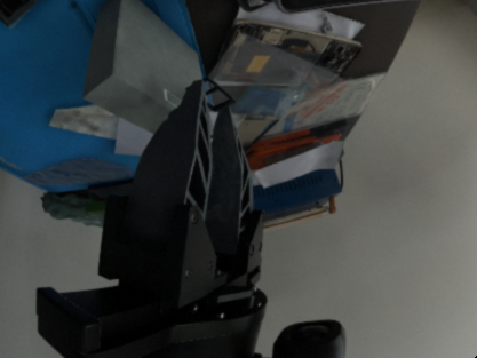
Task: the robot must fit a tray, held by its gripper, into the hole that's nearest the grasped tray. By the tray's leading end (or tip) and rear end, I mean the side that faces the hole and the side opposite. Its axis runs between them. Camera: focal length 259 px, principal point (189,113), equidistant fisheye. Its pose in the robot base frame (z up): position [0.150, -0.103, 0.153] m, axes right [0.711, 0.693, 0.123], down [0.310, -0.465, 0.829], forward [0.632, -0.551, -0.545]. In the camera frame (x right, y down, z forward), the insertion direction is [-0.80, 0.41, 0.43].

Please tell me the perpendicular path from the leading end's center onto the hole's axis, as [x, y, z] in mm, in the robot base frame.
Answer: [5.8, -1.0, -4.5]

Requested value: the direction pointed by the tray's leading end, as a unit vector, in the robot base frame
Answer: [-0.19, -0.98, -0.02]

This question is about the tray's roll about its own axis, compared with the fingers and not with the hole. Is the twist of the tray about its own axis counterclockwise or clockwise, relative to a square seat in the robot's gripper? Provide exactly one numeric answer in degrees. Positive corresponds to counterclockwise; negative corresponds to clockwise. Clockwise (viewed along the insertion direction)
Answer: 1

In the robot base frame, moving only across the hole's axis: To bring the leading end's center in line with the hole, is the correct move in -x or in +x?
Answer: +x

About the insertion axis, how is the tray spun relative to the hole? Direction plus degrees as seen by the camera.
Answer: CCW 4°

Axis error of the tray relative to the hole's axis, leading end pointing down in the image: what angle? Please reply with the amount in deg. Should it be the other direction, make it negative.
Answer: -2

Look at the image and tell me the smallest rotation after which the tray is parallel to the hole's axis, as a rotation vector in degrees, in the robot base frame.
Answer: [-1, 0, 1]

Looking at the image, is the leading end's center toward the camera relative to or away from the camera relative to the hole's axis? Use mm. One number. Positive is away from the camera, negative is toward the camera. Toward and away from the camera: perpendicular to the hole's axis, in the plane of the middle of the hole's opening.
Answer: -7.5

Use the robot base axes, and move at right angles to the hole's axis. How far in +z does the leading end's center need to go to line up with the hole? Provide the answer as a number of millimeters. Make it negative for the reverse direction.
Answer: -4.5
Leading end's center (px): (200,101)
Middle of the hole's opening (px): (186,108)
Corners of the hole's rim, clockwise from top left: (166,90), (202,115), (204,124), (167,100)
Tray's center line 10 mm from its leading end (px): (216,93)
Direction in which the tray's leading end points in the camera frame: [-0.81, 0.38, 0.44]
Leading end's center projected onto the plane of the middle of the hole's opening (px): (181,111)
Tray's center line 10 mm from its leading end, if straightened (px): (216,93)
